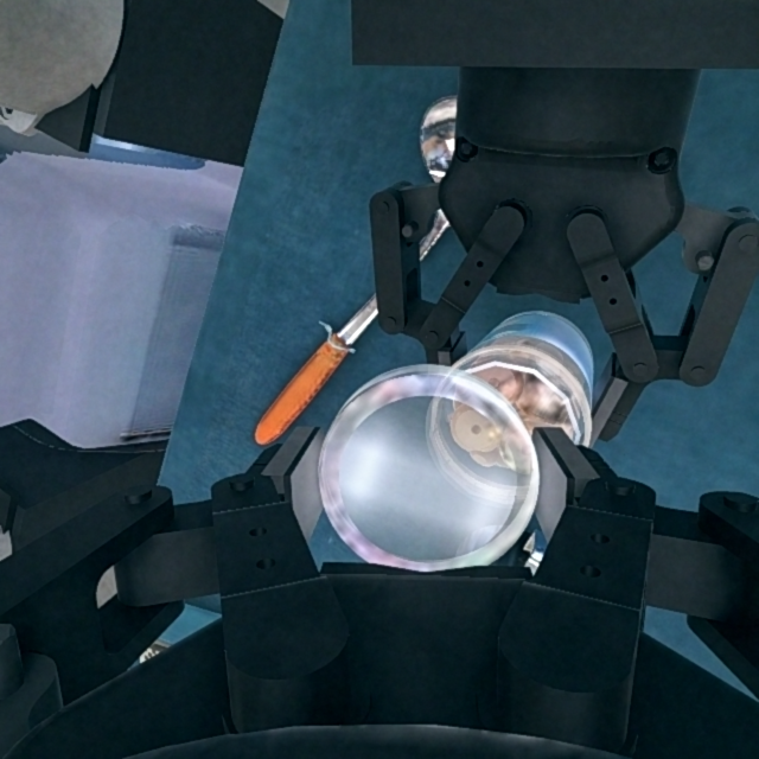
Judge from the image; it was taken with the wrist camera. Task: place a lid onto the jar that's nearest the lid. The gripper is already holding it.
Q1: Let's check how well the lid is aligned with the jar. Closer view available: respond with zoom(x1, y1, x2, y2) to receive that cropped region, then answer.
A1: zoom(230, 150, 660, 580)
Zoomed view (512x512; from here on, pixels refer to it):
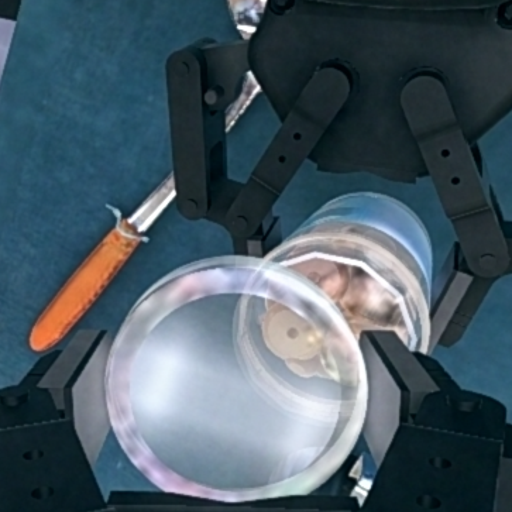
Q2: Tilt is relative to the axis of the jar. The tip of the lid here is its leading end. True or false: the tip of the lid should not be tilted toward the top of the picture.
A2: False
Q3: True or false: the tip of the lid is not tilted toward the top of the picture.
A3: True
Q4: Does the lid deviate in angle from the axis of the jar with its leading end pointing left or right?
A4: Left
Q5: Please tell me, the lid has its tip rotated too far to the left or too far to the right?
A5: Too far to the left.
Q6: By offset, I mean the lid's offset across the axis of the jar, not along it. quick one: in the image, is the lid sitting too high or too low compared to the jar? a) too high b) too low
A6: a
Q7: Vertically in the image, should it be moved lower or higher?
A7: Lower
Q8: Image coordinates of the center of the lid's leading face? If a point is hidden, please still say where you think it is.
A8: (234,376)
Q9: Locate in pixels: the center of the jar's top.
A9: (319,339)
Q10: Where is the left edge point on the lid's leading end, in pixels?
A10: (112,370)
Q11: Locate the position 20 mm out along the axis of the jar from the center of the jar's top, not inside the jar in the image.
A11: (307,364)
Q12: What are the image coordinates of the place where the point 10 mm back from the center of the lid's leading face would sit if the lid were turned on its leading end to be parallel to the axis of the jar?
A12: (221,393)
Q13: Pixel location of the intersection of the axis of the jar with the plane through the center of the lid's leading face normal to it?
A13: (290,398)
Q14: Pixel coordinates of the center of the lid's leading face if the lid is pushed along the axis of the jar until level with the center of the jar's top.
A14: (274,323)
